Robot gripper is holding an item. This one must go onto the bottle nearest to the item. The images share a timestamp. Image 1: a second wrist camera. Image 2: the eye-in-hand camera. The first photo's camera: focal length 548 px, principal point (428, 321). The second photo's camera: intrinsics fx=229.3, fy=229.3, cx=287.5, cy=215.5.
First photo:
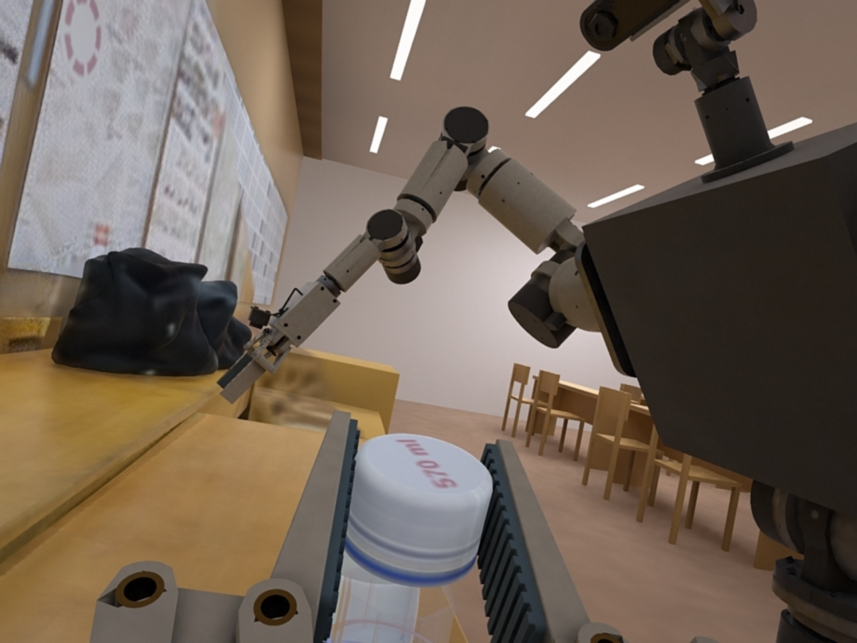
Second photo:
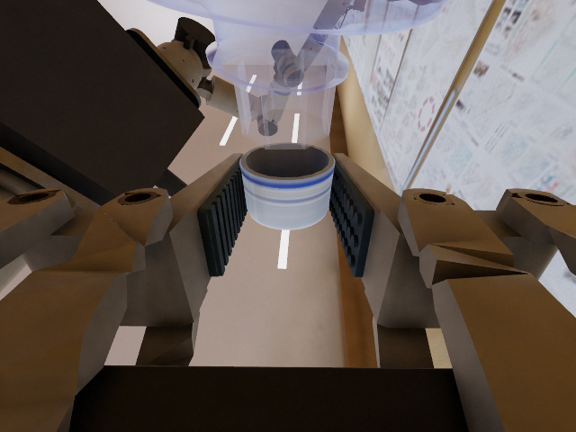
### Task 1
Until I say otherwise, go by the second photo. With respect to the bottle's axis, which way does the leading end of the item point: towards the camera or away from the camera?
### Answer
Away
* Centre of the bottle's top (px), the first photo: (398, 588)
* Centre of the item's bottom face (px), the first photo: (407, 539)
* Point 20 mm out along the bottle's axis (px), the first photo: (414, 507)
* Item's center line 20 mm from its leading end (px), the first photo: (425, 465)
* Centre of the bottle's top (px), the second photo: (286, 126)
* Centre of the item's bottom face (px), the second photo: (287, 158)
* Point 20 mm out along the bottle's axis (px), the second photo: (287, 175)
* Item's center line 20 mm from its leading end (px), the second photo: (287, 204)
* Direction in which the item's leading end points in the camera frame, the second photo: [-0.01, -0.80, -0.60]
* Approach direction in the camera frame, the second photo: [-0.01, -0.65, -0.76]
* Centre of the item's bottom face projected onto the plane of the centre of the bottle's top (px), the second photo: (286, 126)
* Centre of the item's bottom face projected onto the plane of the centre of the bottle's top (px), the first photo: (398, 588)
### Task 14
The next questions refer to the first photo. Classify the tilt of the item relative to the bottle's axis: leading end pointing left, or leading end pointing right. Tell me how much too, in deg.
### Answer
Left, 2°
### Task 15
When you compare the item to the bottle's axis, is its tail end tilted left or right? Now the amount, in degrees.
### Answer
Right, 2°
